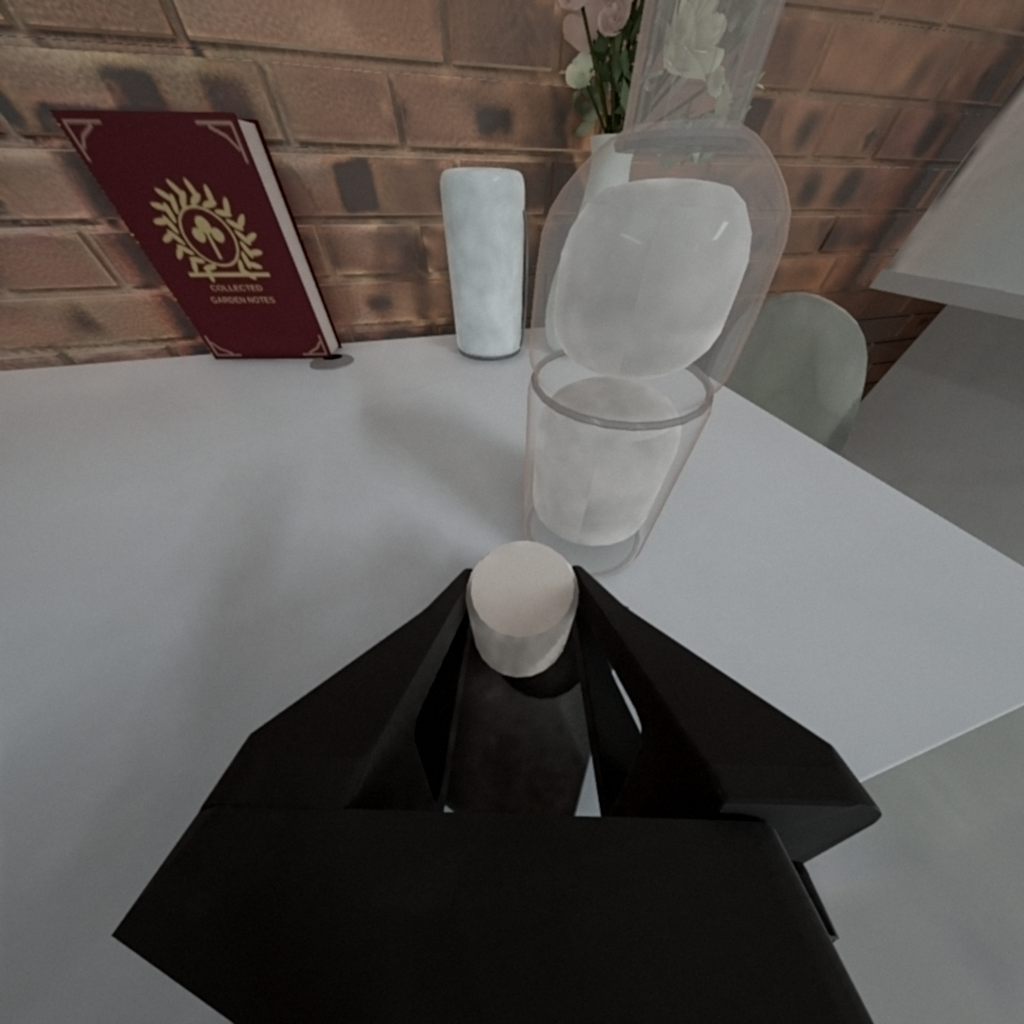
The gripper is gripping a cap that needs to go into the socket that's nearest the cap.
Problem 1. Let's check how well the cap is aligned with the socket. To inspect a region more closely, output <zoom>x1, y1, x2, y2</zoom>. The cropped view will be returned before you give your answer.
<zoom>420, 510, 660, 750</zoom>
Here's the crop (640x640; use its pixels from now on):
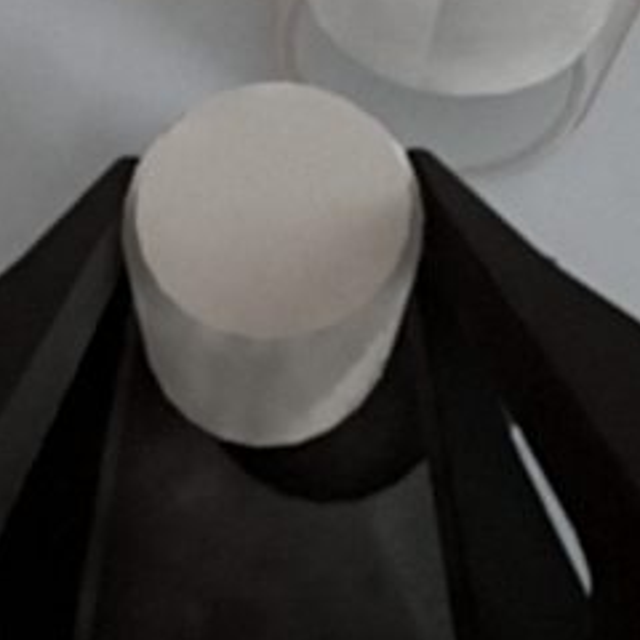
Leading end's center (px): (269, 302)
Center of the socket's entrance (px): (325, 344)
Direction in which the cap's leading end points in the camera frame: [0.01, 0.69, 0.73]
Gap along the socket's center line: 14.0 mm
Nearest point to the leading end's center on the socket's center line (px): (332, 306)
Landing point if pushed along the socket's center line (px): (267, 339)
